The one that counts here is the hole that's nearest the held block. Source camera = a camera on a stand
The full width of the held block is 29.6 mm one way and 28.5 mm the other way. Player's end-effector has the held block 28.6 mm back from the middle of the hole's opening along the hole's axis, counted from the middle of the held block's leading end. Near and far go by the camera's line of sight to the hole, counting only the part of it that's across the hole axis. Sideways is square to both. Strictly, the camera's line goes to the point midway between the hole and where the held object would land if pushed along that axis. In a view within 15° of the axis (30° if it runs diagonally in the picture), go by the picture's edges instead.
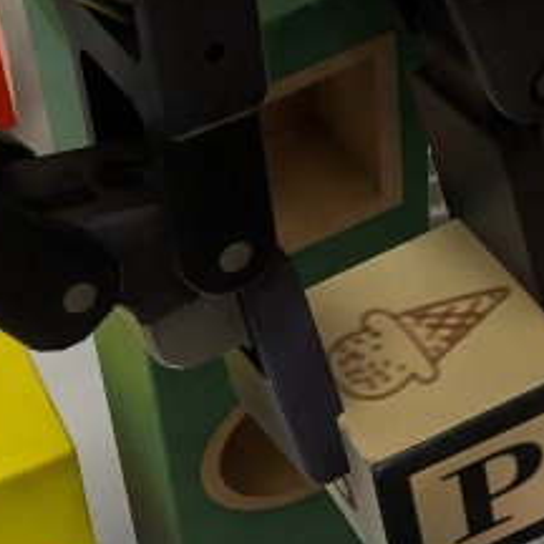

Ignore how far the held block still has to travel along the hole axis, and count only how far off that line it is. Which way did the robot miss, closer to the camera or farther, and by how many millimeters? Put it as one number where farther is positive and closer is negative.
+2 mm

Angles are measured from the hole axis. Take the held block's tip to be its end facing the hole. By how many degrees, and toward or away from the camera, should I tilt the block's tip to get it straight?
6 degrees, toward the camera.

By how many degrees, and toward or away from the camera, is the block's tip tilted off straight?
6 degrees, away from the camera.

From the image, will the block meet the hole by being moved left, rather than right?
No

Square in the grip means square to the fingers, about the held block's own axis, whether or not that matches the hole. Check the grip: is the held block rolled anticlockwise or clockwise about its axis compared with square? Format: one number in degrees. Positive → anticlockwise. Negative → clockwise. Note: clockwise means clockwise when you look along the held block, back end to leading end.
-2

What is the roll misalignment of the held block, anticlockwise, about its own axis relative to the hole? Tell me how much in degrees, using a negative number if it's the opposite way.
3

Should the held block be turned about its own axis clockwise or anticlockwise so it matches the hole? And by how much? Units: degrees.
3 degrees clockwise
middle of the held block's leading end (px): [376, 330]
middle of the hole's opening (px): [278, 173]
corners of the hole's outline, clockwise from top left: [165, 147], [375, 54], [382, 198], [187, 286]
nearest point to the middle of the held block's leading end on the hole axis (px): [380, 315]
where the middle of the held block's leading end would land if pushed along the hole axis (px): [275, 188]
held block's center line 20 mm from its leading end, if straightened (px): [454, 439]
